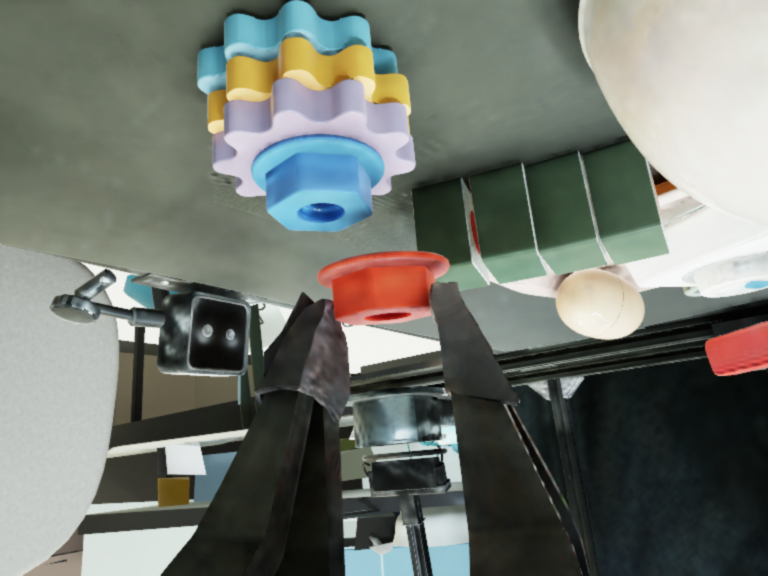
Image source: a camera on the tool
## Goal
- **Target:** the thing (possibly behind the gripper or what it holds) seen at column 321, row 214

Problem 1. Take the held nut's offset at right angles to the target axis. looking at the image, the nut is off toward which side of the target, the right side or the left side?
the right side

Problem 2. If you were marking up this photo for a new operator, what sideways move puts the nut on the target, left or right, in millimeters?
Left, 14.9 mm

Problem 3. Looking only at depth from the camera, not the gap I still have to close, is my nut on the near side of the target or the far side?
It's on the far side.

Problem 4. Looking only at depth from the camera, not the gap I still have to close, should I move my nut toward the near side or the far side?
Toward the near side.

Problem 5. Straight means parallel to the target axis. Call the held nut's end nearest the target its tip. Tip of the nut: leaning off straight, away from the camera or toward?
Toward
